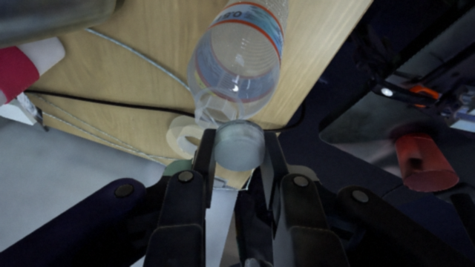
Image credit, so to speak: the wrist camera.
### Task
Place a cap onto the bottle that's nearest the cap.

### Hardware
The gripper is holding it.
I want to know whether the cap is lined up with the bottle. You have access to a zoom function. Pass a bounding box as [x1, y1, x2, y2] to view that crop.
[150, 40, 300, 190]
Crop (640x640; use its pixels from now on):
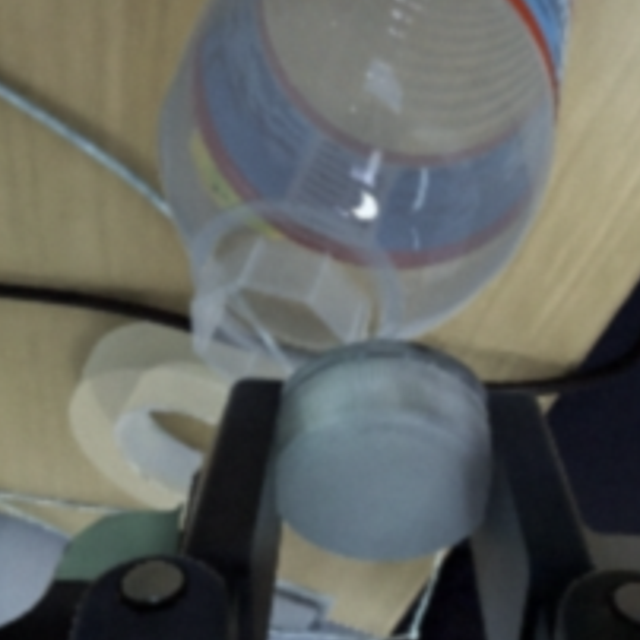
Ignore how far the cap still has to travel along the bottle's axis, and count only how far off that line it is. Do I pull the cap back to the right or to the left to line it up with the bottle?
left
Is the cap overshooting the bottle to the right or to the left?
right
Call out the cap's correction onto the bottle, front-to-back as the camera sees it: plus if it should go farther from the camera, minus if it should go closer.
-2.3 mm
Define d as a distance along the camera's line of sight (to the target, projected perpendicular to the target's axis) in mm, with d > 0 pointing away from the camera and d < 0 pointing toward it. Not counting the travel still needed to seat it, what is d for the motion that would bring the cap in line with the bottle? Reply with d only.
-2.3
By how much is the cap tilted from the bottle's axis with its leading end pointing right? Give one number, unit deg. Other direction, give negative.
-10
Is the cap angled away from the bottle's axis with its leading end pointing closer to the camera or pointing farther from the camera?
farther
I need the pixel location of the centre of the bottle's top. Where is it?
(272,348)
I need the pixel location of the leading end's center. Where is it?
(383,424)
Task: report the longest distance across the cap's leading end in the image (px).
221 px
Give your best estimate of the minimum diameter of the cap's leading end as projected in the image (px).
160 px
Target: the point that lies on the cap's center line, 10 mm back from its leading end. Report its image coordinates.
(383,481)
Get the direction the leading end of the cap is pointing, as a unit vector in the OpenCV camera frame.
[0.00, -0.67, 0.74]
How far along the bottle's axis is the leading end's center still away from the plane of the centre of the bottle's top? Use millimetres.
4.2 mm
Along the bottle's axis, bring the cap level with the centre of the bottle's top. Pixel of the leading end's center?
(389,401)
